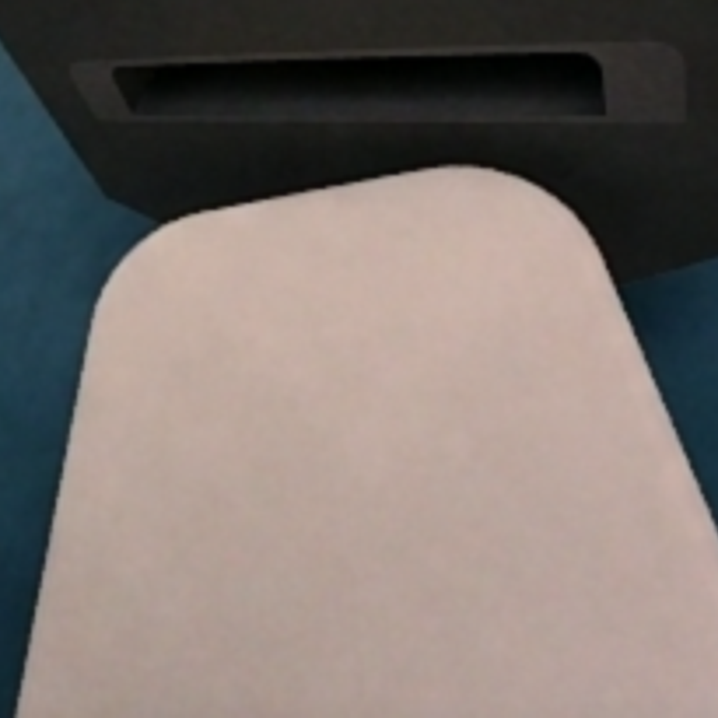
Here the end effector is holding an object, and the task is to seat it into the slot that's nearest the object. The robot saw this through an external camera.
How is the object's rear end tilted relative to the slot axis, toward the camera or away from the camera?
Toward
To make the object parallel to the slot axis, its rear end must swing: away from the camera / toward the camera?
Away
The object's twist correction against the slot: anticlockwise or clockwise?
The twist correction is clockwise.
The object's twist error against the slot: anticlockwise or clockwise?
The twist error is anticlockwise.
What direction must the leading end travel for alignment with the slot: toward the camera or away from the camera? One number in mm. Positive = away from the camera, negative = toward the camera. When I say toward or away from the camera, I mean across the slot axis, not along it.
-11.2
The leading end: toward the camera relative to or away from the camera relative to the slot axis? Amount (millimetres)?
11.2 mm away
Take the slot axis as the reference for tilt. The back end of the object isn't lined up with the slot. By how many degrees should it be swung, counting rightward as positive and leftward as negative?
-13°
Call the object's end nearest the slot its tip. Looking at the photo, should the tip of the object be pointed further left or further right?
It should be pointed further right.
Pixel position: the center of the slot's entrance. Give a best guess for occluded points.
(323, 87)
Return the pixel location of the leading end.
(315, 202)
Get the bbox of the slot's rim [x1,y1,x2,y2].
[104, 47, 606, 115]
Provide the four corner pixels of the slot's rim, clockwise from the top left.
(104, 66), (602, 47), (606, 115), (133, 115)
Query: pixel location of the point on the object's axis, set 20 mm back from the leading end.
(328, 377)
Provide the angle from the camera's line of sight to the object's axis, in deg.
51
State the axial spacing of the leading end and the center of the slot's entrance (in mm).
7.1
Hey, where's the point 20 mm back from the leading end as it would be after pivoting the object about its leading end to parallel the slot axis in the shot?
(274, 378)
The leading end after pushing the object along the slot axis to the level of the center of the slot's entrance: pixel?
(327, 153)
